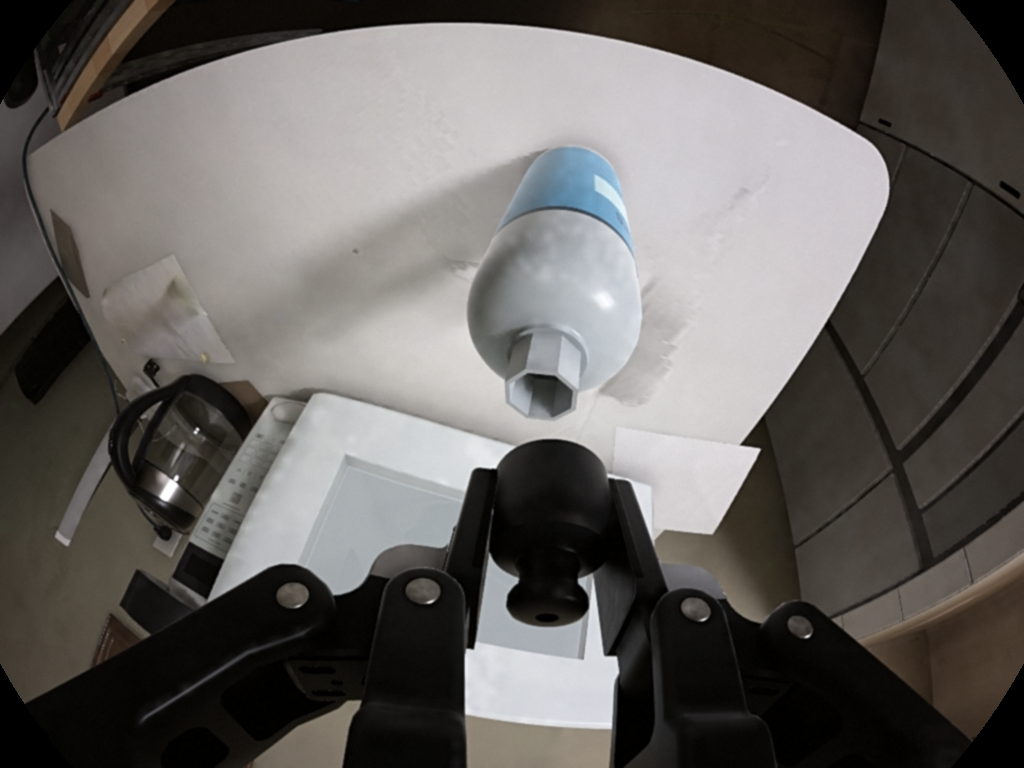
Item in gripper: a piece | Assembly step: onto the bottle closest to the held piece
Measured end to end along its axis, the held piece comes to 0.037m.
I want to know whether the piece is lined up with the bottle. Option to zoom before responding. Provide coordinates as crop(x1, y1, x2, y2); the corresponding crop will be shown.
crop(310, 308, 770, 768)
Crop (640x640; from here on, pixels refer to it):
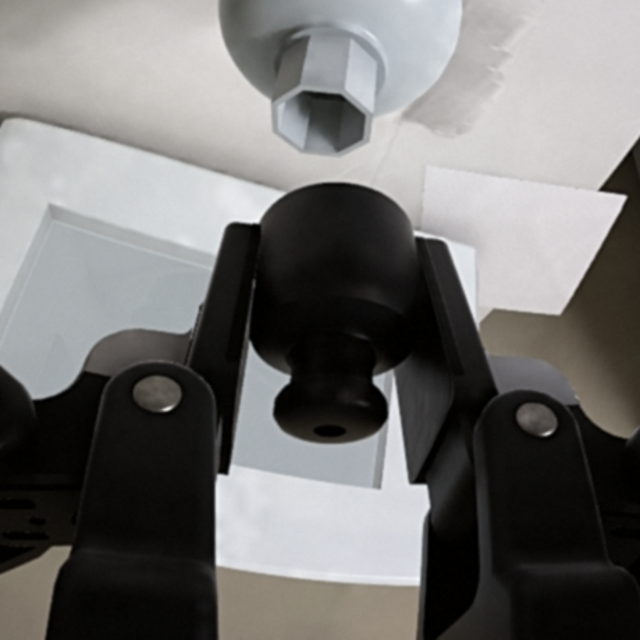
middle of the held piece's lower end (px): (335, 237)
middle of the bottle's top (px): (321, 123)
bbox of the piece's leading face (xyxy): [257, 178, 413, 286]
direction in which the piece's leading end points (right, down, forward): [0.08, -0.55, 0.83]
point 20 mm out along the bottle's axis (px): (307, 202)
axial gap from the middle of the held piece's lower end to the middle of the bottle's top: 0.0272 m
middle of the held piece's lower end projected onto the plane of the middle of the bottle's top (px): (349, 124)
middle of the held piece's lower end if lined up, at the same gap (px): (302, 235)
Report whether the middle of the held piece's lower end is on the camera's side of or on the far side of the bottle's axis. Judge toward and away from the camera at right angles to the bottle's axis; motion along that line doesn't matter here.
camera's side
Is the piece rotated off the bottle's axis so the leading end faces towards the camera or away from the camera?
away
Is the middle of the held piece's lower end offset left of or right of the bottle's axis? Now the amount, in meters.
right, 0.0058 m
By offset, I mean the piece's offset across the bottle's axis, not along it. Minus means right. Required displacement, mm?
5.8 mm
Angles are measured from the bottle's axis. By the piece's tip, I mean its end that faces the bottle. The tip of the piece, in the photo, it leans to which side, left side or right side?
left
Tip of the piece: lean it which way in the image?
Right
